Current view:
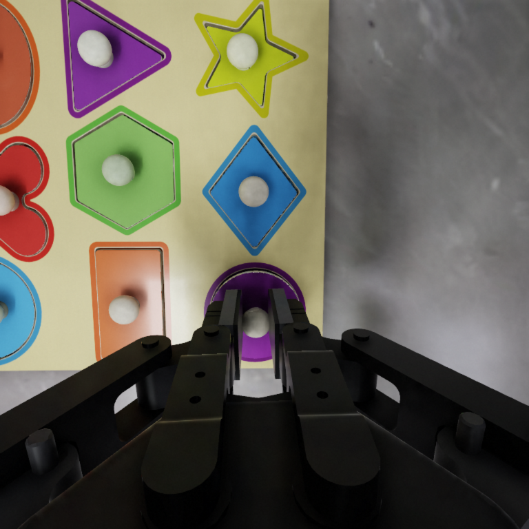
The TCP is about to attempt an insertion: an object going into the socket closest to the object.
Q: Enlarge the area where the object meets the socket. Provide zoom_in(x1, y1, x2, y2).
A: zoom_in(170, 220, 360, 410)
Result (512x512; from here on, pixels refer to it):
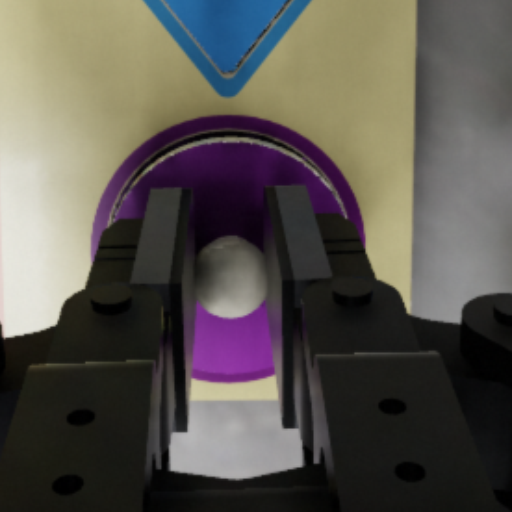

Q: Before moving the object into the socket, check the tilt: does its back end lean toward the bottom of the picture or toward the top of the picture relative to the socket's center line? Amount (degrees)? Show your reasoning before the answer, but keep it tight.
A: Leading end at (230, 254)
10 mm back along its center line: (230, 275)
If it were straight, that would be at (230, 270)
The difference has a component of 5.5 px toward the bottom of the picture
At about 5.91 px/mm, that's 5.5 / 5.91 = 0.9 mm
Its back end leans asin(0.9 / 10) = 5° that way, so its leading end points toward the top of the picture
=> 5° down
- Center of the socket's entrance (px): (228, 251)
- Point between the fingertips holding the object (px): (229, 259)
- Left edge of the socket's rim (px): (106, 251)
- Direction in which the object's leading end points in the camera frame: [-0.02, -0.22, 0.98]

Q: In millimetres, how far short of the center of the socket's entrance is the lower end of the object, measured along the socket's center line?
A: Can't tell exactly when looking along the axis: probably 0 to 6 mm. A look from the side would settle it.
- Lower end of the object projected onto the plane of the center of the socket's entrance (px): (230, 249)
